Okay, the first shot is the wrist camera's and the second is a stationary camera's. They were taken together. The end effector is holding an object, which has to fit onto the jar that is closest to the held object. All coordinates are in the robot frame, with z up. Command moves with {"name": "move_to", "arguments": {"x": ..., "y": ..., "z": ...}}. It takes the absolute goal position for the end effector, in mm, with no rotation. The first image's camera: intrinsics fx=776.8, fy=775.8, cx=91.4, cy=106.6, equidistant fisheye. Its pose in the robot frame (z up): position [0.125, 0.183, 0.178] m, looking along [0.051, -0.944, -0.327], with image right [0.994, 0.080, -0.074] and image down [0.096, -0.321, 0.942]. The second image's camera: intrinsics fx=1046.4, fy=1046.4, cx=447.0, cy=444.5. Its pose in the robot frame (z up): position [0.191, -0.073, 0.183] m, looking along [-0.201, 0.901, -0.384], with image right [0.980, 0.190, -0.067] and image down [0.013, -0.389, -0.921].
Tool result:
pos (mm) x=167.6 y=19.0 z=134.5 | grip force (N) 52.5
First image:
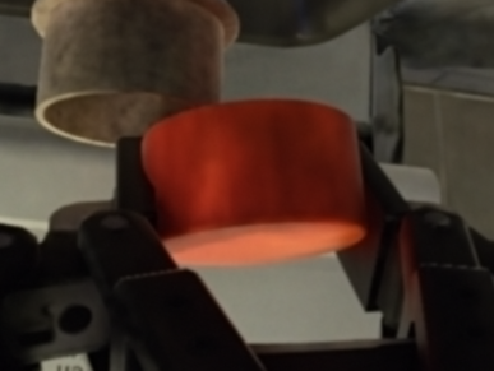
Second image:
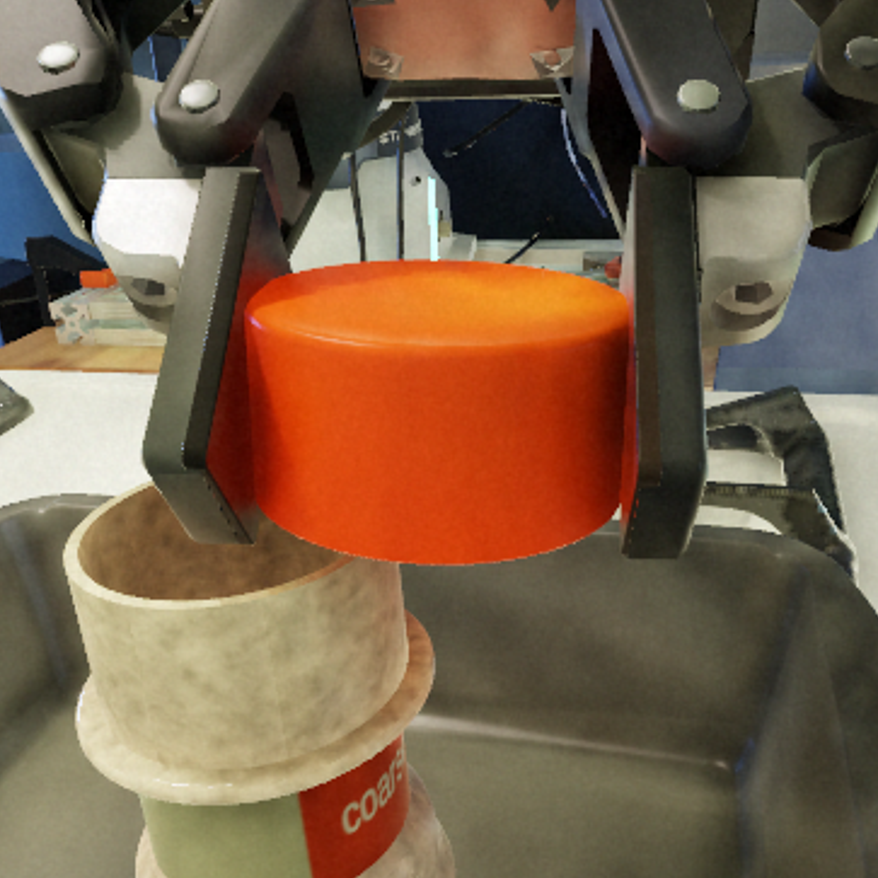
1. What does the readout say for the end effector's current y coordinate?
19.0 mm
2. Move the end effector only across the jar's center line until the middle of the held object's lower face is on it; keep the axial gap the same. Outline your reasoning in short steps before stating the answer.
Now at x=167.6 y=19.0 z=134.5
Move by x=-24.1 y=-6.2 z=0.0
x: 167.6 - 24.1 = 143.5
y: 19.0 - 6.2 = 12.8
z: 134.5 + 0.0 = 134.5
Answer: {"name": "move_to", "arguments": {"x": 143.5, "y": 12.8, "z": 134.5}}
